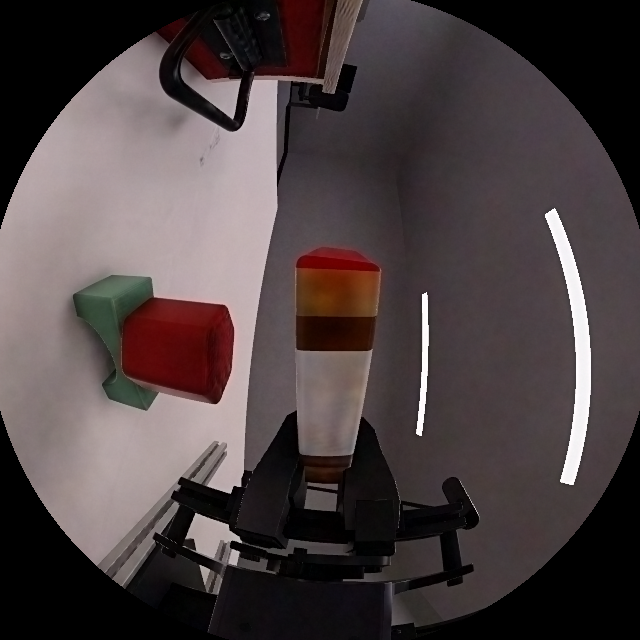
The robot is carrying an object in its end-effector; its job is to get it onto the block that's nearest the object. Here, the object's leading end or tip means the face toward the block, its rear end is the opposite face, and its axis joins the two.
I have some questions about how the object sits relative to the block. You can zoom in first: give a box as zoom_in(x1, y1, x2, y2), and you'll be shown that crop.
zoom_in(120, 170, 460, 510)
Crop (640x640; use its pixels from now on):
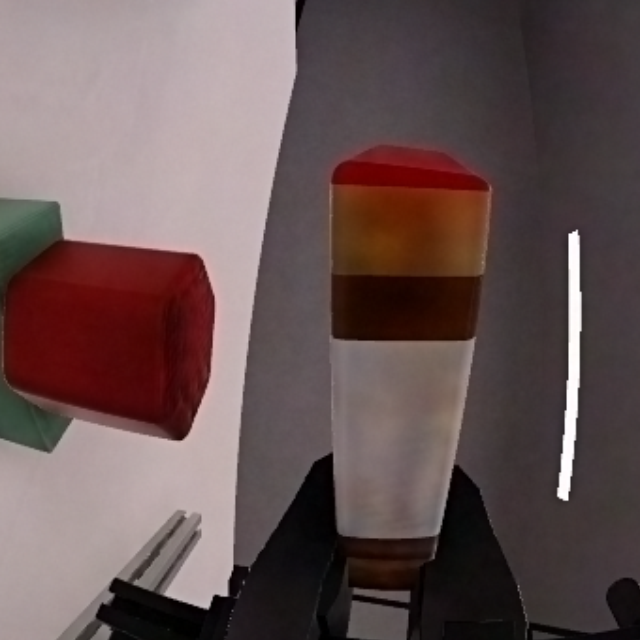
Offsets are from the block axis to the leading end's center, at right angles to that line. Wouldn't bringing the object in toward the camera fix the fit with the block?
No
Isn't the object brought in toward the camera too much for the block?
Yes
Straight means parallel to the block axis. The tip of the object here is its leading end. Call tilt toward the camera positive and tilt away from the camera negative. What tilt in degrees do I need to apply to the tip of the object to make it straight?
+11°
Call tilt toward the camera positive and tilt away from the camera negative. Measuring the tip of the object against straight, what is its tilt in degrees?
-11°
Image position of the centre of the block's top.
[194, 348]
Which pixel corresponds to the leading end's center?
[352, 364]
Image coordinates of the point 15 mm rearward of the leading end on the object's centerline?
[435, 370]
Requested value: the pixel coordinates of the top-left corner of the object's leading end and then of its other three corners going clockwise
[324, 163], [372, 140], [363, 431], [336, 590]
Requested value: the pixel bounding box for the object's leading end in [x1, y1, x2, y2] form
[324, 140, 372, 590]
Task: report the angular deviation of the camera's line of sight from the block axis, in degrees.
74°
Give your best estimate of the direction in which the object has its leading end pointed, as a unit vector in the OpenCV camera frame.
[-1.00, -0.06, 0.07]
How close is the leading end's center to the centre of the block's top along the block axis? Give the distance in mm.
34.9 mm
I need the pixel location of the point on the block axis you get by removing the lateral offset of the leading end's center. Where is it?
[345, 366]
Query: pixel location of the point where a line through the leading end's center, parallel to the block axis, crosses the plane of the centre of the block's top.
[167, 342]
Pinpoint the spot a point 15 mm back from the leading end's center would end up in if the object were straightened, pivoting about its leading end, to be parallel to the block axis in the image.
[432, 371]
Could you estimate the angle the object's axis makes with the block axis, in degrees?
11°
